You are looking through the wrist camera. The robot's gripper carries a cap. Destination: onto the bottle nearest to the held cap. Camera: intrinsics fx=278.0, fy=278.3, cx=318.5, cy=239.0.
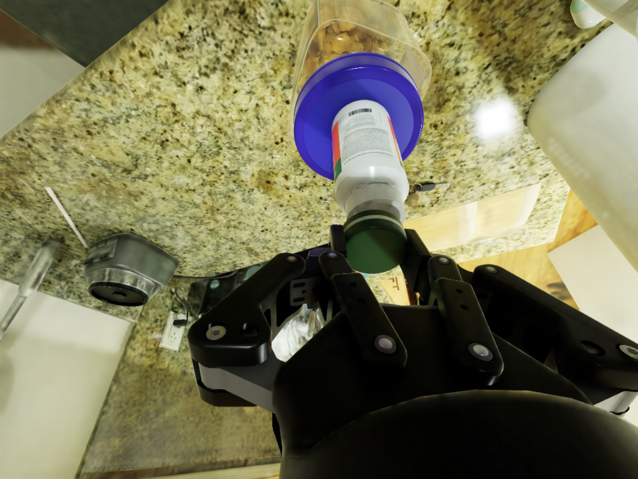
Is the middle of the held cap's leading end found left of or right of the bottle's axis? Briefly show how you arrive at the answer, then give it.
Leading end at [371, 235], bottle at [375, 219]
Gap along the axis ≈ 14.1 mm
Pushed straight on, it lands at [369, 217]
Its miss has a component of 6.4 px left
Scale that way ≈ 1.59 px/mm
Offset = 6.4 / 1.59 = 4.0 mm
Answer: left
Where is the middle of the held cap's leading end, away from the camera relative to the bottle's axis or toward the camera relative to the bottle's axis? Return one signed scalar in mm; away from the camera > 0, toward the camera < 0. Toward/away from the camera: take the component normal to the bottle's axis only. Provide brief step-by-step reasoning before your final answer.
Leading end at [371, 235], bottle at [375, 219]
Gap along the axis ≈ 14.1 mm
Pushed straight on, it lands at [369, 217]
Its miss has a component of 3.0 px toward the camera
Scale that way ≈ 0.99 px/mm
Offset = 3.0 / 0.99 = 3.0 mm
Answer: -3.0
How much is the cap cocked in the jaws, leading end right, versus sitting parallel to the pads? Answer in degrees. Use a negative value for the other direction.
0
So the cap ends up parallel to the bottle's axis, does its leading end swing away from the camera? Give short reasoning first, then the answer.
If it were straight, the cap would be seen about 54° from end-on
It's seen about 41° from end-on
Its back end leans 54 - 41 = 13° toward the camera, so its leading end points away from the camera
Answer: no
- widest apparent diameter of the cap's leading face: 64 px
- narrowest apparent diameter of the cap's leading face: 48 px
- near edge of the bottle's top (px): [372, 199]
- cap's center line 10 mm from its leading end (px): [373, 246]
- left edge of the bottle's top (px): [346, 224]
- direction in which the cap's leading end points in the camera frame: [0.05, -0.66, 0.75]
